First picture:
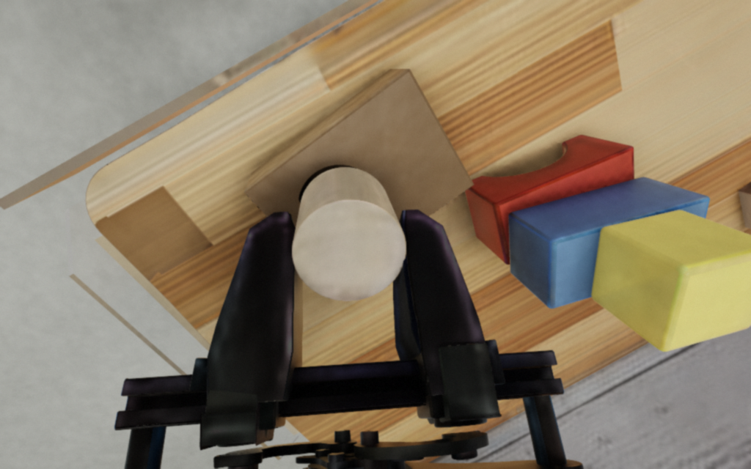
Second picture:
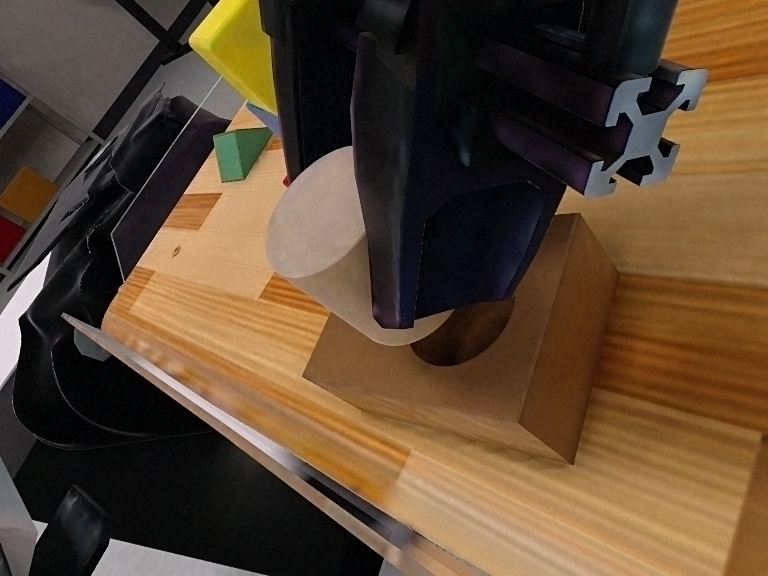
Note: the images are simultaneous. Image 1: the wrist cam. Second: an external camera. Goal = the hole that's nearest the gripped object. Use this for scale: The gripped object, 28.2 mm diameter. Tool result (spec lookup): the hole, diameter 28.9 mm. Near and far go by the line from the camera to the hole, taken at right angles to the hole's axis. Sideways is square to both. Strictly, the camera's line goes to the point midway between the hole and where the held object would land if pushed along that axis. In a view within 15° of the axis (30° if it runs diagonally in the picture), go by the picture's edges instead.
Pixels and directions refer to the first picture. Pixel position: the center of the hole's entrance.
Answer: (339, 204)
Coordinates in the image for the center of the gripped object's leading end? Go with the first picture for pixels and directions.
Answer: (345, 210)
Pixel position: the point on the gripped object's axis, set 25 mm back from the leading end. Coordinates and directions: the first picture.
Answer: (349, 245)
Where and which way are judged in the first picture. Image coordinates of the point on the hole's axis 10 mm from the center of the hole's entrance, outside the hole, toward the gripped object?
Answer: (343, 214)
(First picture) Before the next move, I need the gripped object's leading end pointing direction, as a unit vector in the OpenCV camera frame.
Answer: [-0.11, -0.42, 0.90]
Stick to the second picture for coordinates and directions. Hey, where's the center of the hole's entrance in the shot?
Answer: (457, 308)
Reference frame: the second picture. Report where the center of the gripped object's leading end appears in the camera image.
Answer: (409, 286)
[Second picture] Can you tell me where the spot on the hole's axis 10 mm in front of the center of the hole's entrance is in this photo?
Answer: (434, 287)
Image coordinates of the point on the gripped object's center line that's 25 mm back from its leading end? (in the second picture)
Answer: (338, 222)
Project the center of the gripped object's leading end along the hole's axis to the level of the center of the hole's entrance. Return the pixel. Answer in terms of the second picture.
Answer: (447, 318)
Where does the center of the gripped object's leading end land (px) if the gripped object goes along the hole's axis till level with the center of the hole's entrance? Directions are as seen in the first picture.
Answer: (339, 195)
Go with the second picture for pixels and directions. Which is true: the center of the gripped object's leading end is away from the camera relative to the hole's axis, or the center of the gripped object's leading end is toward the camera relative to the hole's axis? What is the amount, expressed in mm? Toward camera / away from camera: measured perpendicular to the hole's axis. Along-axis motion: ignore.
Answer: away, 0.5 mm
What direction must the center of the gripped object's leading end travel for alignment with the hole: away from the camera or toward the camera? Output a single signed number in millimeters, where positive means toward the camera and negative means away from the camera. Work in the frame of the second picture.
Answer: 0.5
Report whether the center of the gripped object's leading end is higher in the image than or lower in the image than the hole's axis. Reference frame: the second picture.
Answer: lower
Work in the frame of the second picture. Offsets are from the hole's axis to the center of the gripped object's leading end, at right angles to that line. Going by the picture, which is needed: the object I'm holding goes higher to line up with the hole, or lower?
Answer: higher
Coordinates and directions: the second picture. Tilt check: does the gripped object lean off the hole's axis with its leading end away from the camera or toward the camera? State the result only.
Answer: away
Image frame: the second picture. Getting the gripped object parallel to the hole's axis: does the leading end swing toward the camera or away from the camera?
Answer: toward
